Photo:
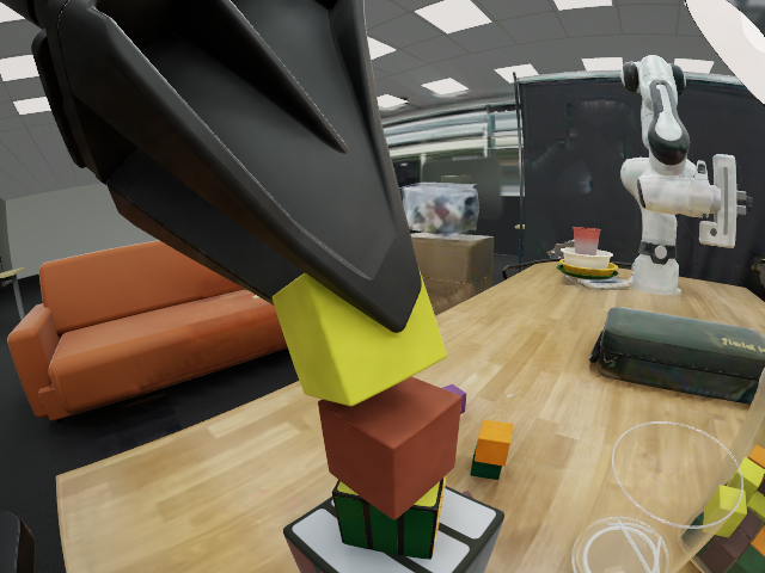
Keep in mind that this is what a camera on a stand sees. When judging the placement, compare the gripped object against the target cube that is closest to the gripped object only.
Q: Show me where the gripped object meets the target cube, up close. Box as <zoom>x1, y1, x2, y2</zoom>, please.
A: <zoom>210, 270, 510, 570</zoom>
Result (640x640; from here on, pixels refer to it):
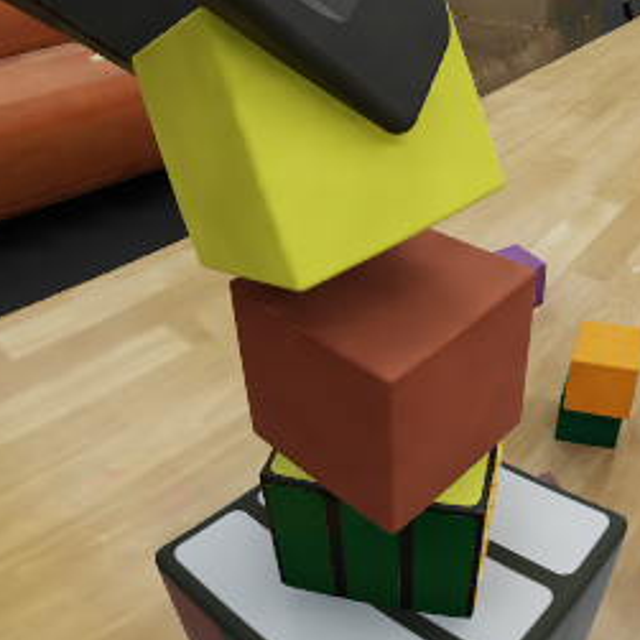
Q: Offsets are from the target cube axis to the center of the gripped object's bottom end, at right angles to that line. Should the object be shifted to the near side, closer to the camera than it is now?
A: No
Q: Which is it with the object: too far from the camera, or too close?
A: Too close to the camera, 1.9 mm.
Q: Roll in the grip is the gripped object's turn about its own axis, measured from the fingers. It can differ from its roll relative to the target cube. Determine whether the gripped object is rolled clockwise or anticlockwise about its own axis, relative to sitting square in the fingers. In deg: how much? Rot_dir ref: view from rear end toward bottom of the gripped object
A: 1.3 degrees anticlockwise
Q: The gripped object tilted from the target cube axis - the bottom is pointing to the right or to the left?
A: Right
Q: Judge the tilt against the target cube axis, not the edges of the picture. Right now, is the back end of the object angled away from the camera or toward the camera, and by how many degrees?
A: Away from the camera, 16.1 degrees
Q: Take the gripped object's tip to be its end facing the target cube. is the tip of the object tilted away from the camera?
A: no
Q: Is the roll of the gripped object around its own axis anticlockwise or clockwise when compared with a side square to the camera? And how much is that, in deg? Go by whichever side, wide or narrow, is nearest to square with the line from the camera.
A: 28.0 degrees anticlockwise
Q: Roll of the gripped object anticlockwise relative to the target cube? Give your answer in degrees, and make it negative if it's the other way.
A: -8.7
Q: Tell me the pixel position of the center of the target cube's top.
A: (383, 277)
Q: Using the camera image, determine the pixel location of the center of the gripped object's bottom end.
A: (345, 233)
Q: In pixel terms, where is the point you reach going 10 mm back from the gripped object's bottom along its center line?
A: (315, 145)
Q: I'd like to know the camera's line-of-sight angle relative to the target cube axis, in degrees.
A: 56.6
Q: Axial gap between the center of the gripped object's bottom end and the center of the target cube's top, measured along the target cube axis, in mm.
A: 7.2 mm
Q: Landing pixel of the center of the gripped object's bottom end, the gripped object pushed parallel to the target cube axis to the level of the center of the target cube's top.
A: (348, 287)
